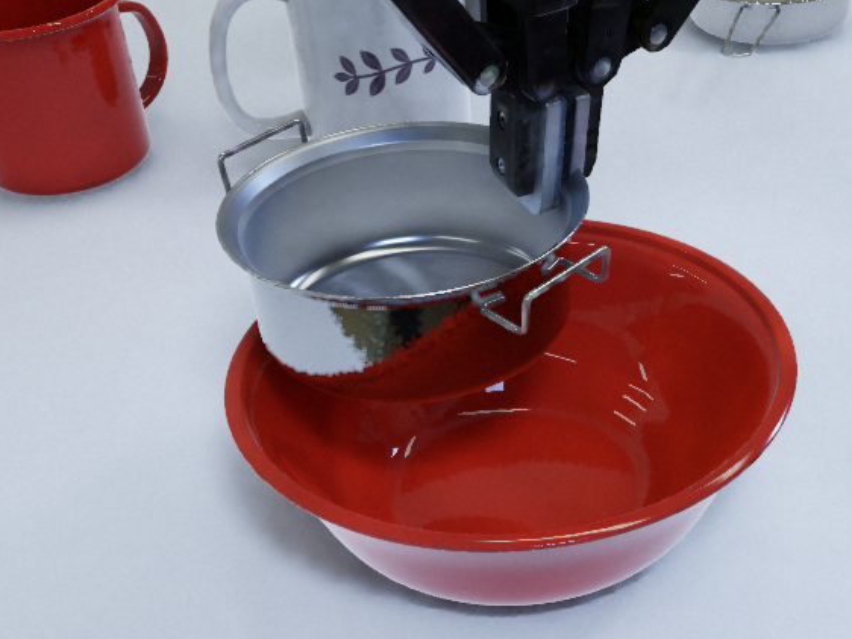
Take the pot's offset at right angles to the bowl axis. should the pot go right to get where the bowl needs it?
yes
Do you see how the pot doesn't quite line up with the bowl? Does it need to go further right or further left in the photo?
It needs to go further right.
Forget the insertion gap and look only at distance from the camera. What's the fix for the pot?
Move it toward the camera.
